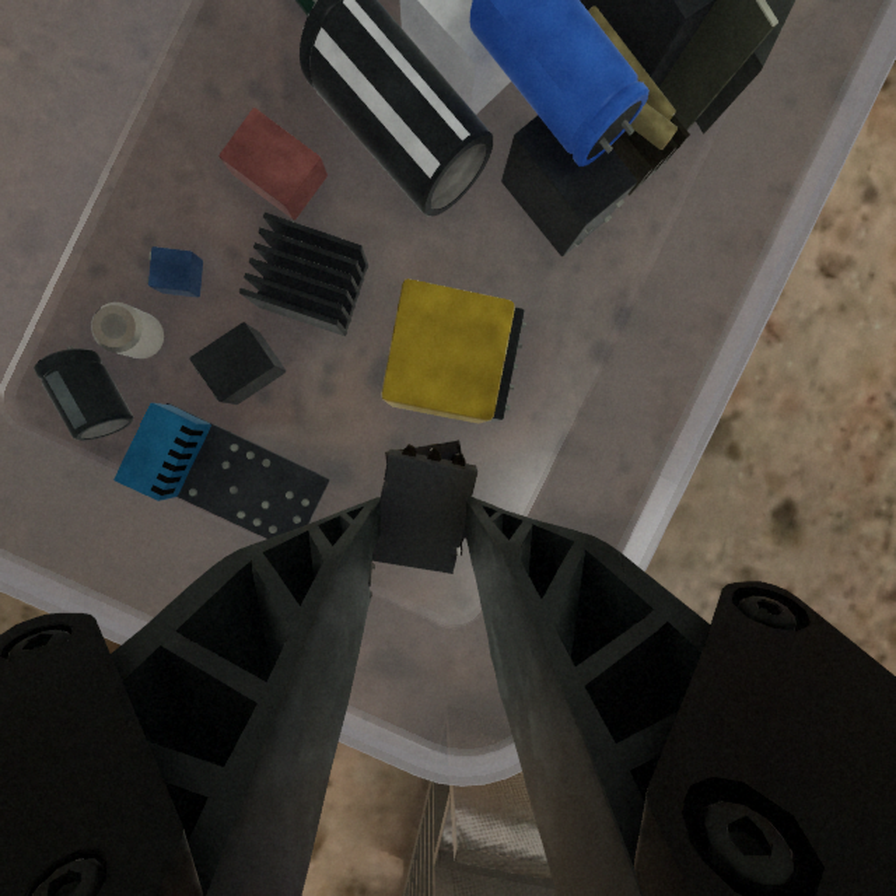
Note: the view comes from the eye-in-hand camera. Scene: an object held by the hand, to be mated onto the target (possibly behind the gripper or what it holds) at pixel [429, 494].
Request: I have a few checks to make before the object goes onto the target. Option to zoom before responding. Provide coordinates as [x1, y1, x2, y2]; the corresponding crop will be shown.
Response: [320, 430, 520, 630]
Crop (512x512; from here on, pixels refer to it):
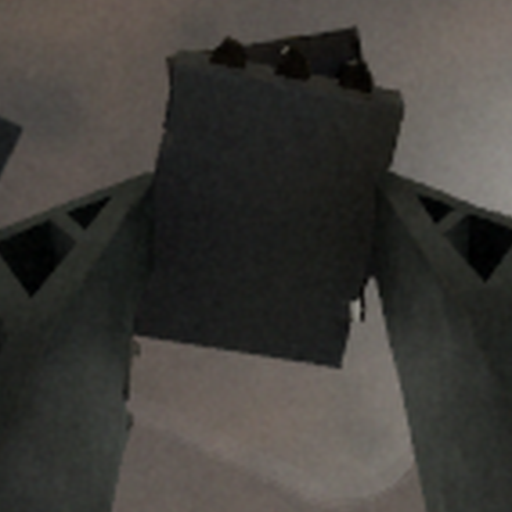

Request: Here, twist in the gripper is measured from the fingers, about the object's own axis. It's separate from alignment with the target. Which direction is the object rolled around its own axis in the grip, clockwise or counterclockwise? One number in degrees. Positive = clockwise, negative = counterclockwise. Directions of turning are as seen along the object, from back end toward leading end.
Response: 12

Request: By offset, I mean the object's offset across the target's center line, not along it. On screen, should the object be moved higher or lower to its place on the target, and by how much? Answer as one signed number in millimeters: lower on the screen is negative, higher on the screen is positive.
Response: +1.5 mm

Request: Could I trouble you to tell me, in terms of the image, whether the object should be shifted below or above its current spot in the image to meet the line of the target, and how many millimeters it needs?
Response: Above, 1.5 mm

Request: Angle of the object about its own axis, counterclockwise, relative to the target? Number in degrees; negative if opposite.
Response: -20

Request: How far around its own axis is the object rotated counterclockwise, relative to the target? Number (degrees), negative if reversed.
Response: -20

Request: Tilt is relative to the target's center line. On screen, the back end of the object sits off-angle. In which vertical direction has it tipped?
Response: Down

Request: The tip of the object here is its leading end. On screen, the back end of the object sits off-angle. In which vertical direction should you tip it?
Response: Up

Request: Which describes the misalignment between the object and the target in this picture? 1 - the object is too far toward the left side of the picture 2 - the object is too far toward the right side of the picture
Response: 1

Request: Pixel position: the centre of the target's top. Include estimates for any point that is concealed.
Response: [281, 166]

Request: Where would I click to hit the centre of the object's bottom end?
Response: [261, 201]

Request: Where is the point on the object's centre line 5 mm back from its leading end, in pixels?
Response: [261, 225]

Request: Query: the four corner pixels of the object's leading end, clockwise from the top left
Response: [179, 47], [399, 89], [337, 341], [129, 307]

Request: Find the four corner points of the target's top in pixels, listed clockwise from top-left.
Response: [163, 55], [359, 25], [398, 276], [203, 307]

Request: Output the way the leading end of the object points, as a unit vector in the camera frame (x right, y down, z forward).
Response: [-0.05, -0.28, 0.96]

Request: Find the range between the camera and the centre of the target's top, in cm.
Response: 11.4 cm

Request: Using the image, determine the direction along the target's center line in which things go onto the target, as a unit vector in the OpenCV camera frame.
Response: [-0.04, -0.02, 1.00]

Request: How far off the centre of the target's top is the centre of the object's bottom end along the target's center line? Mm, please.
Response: Can't tell exactly from nearly end-on: about 10 to 22 mm. A look from the side would help.

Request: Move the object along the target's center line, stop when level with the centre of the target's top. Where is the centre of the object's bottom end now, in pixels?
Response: [263, 181]
